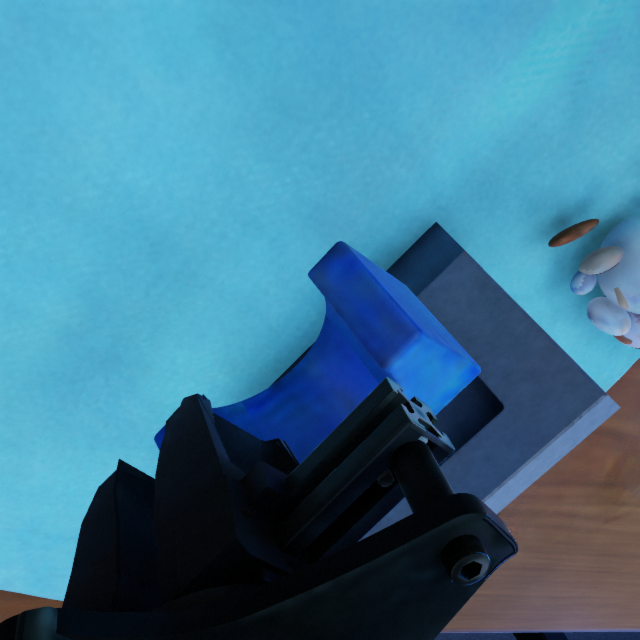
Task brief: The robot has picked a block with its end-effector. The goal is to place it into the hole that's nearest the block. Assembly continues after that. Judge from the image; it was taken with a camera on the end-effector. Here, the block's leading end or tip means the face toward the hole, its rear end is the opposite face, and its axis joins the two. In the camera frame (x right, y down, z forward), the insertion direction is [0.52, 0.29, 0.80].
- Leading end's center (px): [350, 416]
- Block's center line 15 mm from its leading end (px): [314, 403]
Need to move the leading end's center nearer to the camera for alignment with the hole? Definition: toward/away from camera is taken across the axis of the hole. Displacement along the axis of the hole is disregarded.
No
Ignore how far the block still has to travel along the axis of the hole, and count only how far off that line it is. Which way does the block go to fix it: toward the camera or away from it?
Away from the camera, 10 mm.
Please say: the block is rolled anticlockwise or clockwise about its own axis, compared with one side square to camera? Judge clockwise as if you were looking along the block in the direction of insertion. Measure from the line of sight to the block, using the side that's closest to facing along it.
Clockwise
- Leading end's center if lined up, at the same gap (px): [312, 414]
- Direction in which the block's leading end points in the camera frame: [0.53, 0.30, 0.79]
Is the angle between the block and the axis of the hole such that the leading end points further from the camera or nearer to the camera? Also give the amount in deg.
1 degree nearer
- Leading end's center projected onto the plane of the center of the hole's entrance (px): [420, 443]
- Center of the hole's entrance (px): [386, 440]
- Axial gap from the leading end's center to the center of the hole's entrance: 39 mm
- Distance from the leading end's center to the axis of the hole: 10 mm
